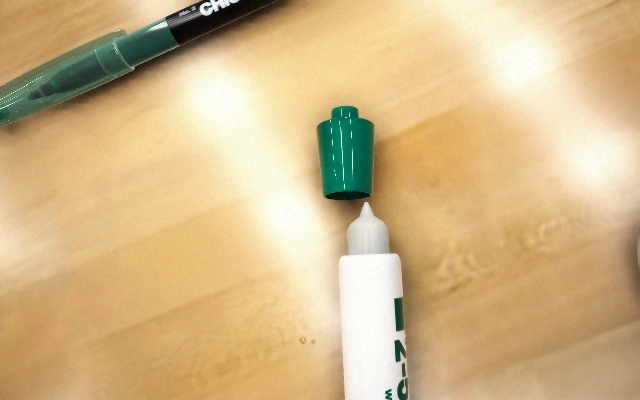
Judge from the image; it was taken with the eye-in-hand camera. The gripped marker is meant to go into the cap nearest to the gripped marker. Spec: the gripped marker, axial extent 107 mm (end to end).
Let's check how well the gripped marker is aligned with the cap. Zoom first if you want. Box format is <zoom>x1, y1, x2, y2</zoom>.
<zoom>270, 150, 510, 390</zoom>
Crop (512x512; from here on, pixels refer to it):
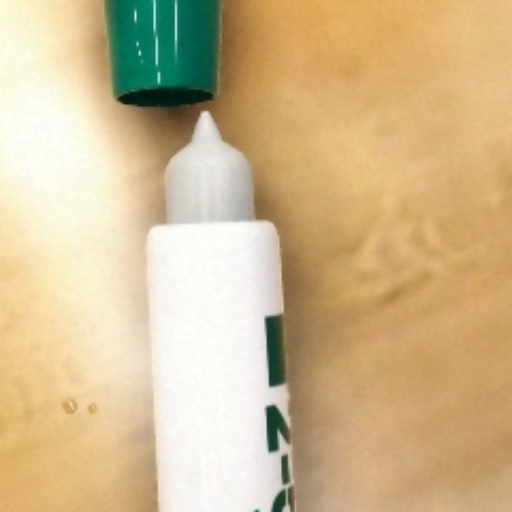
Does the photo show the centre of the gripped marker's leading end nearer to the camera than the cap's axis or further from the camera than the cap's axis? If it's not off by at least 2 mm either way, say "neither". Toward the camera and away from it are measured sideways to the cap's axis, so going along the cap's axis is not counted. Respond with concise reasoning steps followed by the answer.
Leading end at x=205, y=112, cap at x=165, y=97
Gap along the axis ≈ 3.4 mm
Pushed straight in, it lands at x=204, y=87
Its miss has a component of 8.5 px nearer to the camera
Scale that way ≈ 1.42 px/mm
Offset = 8.5 / 1.42 = 6.0 mm
=> Nearer
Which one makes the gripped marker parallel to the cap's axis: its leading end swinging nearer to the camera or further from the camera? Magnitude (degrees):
Further, 4°
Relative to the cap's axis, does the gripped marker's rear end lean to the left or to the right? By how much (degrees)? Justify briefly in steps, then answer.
Leading end at x=205, y=112
30 mm back along its center line: x=217, y=337
If it were straight, that would be at x=214, y=338
The difference has a component of 3.6 px to the right
At about 7.67 px/mm, that's 3.6 / 7.67 = 0.5 mm
Its rear end leans asin(0.5 / 30) = 1° that way, so its leading end points to the left
=> Right, 1°
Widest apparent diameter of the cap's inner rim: 96 px
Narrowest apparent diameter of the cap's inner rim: 19 px
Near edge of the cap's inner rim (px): x=164, y=87
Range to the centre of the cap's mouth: 15.1 cm
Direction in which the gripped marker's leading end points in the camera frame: [-0.04, -0.99, 0.13]
